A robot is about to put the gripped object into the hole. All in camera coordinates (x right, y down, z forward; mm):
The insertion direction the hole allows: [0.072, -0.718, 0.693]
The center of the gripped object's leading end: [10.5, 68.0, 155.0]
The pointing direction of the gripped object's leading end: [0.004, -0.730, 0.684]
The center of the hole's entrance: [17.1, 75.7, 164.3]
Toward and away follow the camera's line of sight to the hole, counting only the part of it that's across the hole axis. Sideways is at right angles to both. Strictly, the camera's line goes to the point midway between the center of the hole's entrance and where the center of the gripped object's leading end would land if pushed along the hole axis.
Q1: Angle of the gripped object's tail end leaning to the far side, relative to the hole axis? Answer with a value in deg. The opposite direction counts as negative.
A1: +1
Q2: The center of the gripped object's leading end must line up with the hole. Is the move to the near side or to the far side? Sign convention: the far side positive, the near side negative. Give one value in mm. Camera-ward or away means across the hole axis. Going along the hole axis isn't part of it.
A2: +12.4
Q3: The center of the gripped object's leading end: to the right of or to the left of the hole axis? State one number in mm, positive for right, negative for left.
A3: -5.8
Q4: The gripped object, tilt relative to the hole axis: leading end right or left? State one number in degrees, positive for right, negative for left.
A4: -4
